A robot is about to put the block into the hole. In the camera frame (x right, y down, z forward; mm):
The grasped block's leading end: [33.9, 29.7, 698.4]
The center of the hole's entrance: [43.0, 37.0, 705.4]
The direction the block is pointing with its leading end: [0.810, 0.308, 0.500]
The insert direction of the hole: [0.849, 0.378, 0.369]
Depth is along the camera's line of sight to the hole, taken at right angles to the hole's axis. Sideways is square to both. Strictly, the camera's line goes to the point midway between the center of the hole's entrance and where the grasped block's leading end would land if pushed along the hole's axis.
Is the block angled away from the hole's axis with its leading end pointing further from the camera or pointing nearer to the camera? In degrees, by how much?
Further, 8°
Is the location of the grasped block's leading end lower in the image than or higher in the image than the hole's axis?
Higher
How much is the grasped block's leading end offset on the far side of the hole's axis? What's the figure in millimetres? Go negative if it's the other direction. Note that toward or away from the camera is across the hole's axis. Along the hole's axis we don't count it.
-2.4
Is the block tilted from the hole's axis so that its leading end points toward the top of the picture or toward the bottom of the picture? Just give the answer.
Up
